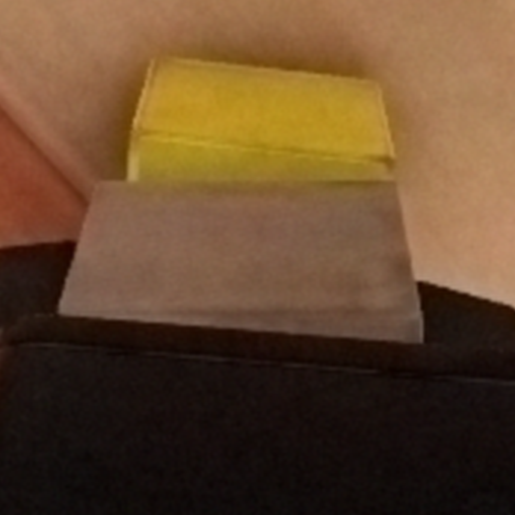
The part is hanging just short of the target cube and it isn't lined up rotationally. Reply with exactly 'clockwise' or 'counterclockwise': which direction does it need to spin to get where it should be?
clockwise
